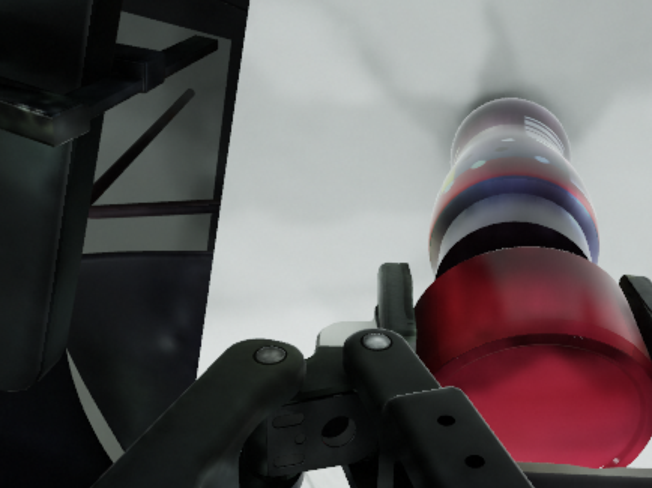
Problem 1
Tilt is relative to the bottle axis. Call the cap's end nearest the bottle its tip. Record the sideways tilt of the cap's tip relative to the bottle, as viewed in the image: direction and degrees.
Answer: Left, 4.1°
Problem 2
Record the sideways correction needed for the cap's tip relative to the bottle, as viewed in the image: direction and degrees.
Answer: Right, 4.1°
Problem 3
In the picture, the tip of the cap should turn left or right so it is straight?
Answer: right
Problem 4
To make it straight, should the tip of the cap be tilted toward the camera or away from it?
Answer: The tip should be tilted 7.3° away from the camera.
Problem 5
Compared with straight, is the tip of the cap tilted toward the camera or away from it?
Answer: The tip is tilted 7.3° toward the camera.
